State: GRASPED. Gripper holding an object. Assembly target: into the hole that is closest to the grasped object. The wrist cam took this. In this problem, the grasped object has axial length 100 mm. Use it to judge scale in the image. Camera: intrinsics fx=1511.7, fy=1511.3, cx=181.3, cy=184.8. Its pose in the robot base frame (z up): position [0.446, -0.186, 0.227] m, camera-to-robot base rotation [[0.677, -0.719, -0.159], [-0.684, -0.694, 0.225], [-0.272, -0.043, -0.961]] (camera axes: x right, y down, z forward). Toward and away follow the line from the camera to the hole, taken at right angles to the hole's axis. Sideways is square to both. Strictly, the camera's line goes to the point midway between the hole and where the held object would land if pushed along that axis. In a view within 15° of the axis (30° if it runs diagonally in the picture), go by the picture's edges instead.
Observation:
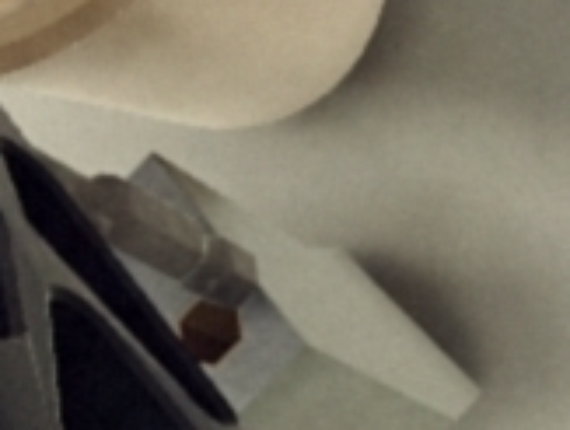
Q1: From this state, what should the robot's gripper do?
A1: Move the object 6 mm toward the bottom of the picture and 1 mm away from the viewer. Then slide it straight in.

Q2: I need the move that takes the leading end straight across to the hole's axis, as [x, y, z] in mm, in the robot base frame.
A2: [-5.6, -1.4, 0.6]

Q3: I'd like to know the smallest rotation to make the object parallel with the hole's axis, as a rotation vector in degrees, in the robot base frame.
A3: [0, 0, 0]

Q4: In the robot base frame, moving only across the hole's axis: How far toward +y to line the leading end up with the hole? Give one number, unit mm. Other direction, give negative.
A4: -1

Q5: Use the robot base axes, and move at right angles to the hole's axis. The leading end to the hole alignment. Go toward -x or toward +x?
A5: -x
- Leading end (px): (235,281)
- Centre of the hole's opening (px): (209,329)
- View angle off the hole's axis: 34°
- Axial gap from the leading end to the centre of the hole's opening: 0 mm
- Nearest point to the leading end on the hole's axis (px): (207,328)
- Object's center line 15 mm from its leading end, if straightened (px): (159,239)
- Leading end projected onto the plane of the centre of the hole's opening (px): (238,282)
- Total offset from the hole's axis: 6 mm
